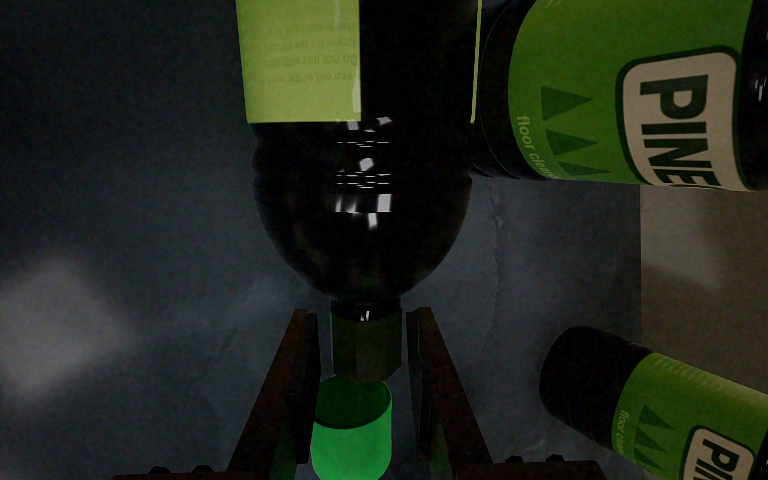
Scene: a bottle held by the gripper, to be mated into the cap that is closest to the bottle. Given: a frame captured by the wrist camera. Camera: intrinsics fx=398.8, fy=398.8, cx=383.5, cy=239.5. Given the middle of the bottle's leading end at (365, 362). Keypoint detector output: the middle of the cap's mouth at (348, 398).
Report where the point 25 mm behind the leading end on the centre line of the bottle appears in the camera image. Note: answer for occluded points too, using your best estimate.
(364, 296)

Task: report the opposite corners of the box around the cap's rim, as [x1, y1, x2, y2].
[309, 375, 386, 425]

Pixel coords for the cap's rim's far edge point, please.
(347, 375)

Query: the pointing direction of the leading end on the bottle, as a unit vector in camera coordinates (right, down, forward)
[0.00, 0.97, 0.26]

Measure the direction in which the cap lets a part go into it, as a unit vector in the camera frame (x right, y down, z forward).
[0.04, 0.96, 0.27]

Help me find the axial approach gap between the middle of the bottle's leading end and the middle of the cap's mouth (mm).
11

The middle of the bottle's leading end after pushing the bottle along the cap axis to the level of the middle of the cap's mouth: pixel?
(367, 389)

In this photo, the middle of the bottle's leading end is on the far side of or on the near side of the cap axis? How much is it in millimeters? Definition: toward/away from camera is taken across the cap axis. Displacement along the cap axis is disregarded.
4 mm to the far side

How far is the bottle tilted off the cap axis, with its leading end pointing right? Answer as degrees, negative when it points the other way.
-2

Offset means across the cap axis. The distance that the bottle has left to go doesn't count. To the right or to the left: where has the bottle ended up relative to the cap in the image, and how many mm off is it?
To the right, 7 mm

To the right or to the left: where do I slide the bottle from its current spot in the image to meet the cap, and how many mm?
To the left, 7 mm

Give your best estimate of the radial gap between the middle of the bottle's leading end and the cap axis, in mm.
8
